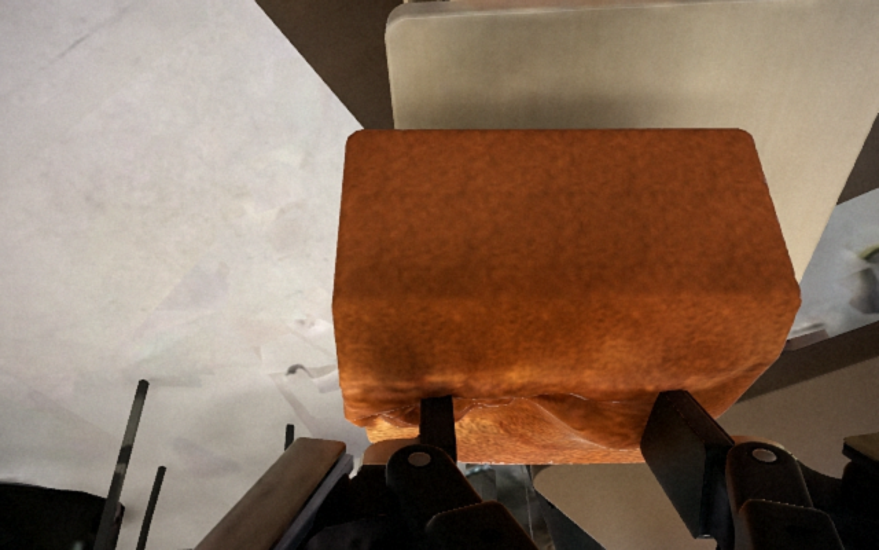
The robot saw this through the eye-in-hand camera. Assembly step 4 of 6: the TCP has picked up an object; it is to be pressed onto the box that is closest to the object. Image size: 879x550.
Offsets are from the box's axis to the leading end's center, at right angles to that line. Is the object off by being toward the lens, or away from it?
Toward the lens, 18 mm.
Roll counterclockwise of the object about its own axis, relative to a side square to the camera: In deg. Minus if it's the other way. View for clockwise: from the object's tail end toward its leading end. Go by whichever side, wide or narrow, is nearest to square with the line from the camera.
-10
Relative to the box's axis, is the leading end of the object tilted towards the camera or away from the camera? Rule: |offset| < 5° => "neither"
towards
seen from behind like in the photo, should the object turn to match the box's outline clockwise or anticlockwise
anticlockwise
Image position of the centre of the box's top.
[616, 224]
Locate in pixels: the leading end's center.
[522, 240]
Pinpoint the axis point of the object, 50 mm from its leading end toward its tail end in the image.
[535, 390]
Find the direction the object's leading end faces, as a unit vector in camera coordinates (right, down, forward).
[-0.01, -0.87, 0.49]
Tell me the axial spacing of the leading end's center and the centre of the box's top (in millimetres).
17 mm
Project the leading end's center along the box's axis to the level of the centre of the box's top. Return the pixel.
[517, 207]
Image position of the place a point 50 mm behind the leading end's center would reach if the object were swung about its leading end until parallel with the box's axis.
[540, 363]
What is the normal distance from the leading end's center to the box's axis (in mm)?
36 mm
